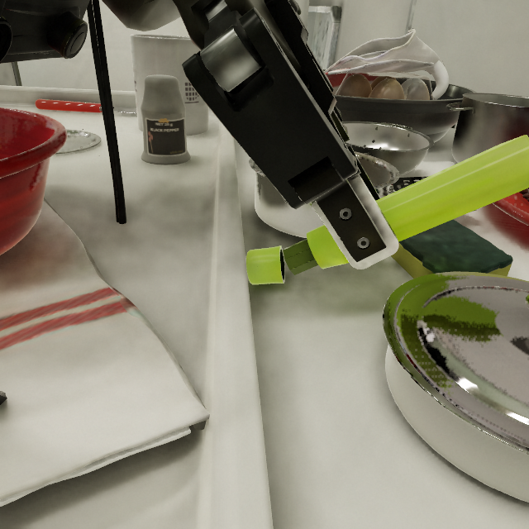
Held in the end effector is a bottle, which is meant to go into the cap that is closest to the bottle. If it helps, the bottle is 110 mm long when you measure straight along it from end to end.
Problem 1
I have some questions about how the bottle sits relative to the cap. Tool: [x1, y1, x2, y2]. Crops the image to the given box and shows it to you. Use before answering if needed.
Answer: [260, 220, 360, 320]
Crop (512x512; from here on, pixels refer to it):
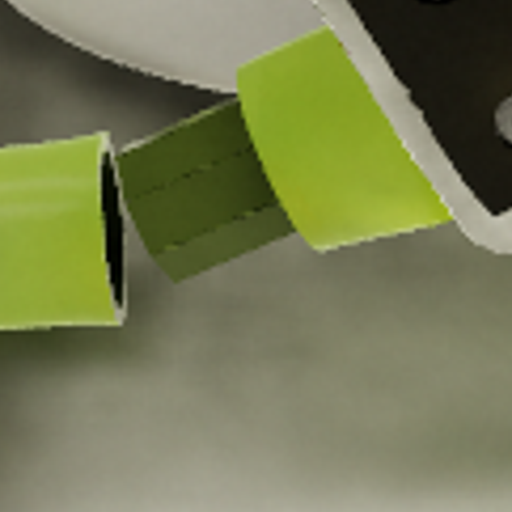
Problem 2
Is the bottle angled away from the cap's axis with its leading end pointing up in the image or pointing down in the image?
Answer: down
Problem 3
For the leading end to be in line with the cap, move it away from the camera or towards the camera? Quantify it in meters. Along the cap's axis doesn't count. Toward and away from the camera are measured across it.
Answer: Can't tell exactly from this view: somewhere between 0.006 m towards and 0.010 m away. I'd look again from closer, or from another side.
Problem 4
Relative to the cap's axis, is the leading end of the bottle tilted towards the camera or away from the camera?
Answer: away
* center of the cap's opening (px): [112, 229]
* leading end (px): [150, 214]
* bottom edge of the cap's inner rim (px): [120, 309]
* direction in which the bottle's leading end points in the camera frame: [-0.87, 0.39, 0.31]
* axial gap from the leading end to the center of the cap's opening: 0.004 m
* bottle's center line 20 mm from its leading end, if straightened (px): [356, 196]
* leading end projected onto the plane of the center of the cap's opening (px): [106, 218]
